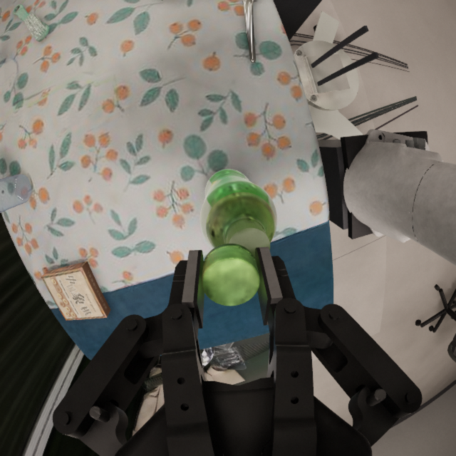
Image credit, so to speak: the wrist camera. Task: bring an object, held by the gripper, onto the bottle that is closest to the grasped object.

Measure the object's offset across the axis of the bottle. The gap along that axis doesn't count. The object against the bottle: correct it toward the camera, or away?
toward the camera

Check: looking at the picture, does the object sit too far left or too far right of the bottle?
Too far left

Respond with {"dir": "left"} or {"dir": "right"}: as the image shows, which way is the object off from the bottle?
{"dir": "left"}

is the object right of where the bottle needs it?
no
